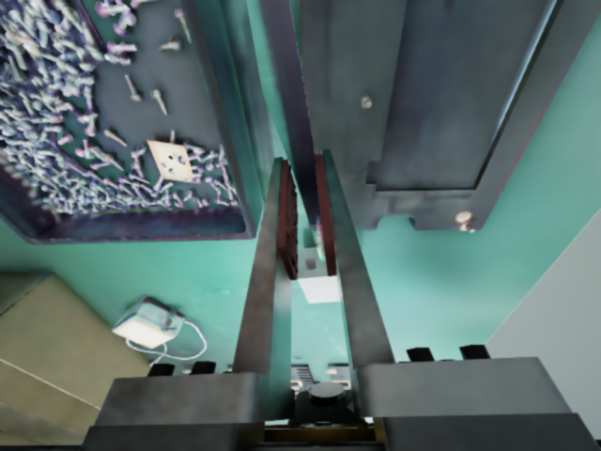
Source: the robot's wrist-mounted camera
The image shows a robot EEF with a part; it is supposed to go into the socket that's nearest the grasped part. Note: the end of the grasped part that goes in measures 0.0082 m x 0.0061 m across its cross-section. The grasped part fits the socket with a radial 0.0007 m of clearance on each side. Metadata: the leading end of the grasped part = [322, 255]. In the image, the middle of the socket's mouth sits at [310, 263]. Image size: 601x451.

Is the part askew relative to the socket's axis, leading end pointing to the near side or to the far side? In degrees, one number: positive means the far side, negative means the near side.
-1
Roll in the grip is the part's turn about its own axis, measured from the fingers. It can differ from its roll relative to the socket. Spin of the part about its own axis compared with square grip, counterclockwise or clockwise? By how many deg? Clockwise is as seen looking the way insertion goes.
1° clockwise
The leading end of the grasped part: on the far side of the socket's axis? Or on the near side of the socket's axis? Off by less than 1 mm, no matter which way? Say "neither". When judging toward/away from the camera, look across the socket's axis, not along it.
Near side
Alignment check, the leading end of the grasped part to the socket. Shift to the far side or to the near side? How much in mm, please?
4.5 mm to the far side
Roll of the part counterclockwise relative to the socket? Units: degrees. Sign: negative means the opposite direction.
0
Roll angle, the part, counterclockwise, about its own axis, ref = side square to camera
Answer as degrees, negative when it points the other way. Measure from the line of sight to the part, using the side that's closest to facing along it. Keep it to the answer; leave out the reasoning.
-6
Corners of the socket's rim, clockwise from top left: [305, 258], [315, 257], [316, 269], [305, 270]
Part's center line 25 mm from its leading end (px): [318, 233]
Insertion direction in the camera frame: [0.18, 0.59, 0.79]
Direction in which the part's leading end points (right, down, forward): [0.18, 0.60, 0.78]
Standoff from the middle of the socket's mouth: 15.1 mm
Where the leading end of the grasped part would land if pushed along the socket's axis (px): [324, 265]
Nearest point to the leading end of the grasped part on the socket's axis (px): [307, 253]
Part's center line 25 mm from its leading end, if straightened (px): [318, 233]
